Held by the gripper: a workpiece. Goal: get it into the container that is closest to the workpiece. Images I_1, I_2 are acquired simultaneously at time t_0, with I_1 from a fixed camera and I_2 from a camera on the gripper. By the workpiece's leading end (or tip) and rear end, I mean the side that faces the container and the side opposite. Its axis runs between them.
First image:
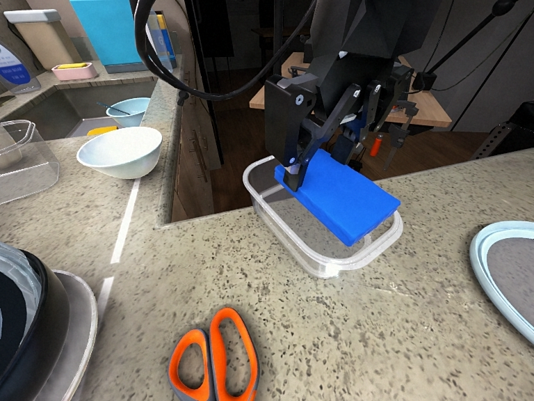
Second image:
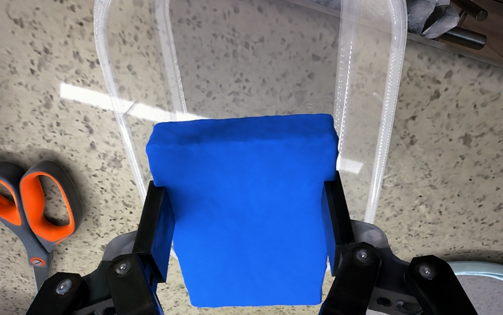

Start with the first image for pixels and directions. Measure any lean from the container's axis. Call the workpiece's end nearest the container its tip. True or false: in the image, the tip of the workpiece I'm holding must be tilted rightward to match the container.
True
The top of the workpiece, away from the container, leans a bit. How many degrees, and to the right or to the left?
2° to the right
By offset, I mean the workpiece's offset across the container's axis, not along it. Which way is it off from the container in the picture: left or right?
Right
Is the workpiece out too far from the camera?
No
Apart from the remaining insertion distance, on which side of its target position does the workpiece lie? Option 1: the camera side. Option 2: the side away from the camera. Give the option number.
1
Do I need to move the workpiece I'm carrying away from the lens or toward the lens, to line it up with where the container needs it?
I need to move it away from the lens.
